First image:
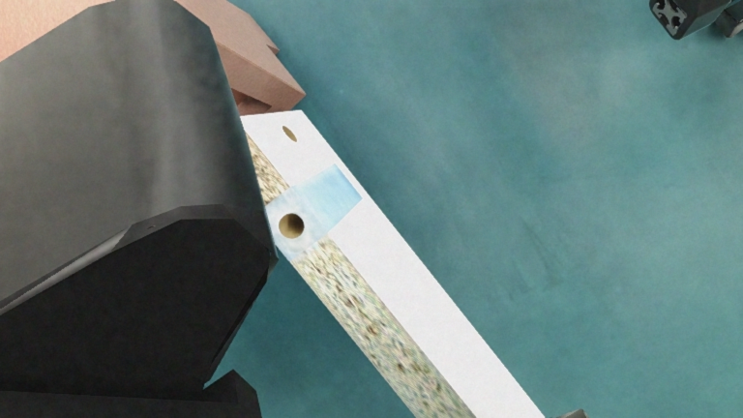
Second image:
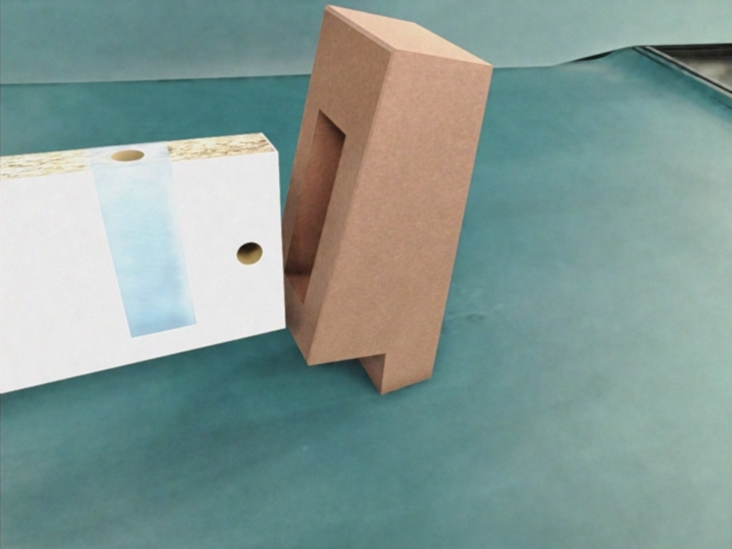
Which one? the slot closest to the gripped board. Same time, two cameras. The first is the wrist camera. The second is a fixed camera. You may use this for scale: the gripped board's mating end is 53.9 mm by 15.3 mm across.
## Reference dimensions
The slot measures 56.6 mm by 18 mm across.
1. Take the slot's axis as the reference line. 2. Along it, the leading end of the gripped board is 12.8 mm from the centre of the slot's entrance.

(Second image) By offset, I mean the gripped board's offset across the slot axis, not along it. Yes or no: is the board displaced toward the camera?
Yes
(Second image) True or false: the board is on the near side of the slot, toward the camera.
True
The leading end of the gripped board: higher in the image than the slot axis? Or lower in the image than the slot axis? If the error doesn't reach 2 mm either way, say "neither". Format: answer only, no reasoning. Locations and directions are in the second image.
Lower
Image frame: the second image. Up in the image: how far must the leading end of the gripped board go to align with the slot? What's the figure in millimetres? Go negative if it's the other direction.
6.5
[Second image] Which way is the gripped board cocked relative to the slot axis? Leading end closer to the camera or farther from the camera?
Closer
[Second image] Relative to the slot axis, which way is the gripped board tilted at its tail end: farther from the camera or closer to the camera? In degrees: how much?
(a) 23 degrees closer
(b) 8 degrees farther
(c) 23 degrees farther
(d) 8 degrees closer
b
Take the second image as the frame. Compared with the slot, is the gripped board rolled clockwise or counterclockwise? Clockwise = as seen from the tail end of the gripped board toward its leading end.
Counterclockwise
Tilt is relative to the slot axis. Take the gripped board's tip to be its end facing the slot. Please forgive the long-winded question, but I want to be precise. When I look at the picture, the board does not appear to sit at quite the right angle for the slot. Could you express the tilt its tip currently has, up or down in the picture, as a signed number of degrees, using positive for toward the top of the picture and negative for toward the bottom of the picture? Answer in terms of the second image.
+8°
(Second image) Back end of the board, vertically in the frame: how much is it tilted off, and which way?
8°, down
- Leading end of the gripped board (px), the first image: (257, 126)
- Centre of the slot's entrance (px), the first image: (217, 108)
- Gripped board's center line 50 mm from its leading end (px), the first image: (349, 242)
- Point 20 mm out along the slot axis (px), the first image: (251, 153)
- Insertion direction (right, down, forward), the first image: [-0.62, -0.77, 0.13]
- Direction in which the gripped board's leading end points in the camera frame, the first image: [-0.62, -0.78, -0.06]
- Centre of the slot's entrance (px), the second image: (311, 212)
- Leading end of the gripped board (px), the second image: (274, 235)
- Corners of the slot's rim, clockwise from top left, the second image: (319, 108), (346, 134), (303, 305), (283, 272)
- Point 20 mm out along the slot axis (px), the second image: (245, 212)
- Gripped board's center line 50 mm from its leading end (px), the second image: (77, 267)
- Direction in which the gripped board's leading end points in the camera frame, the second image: [0.91, -0.19, 0.37]
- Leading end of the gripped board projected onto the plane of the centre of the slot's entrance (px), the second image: (315, 234)
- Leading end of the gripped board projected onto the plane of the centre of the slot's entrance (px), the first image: (235, 98)
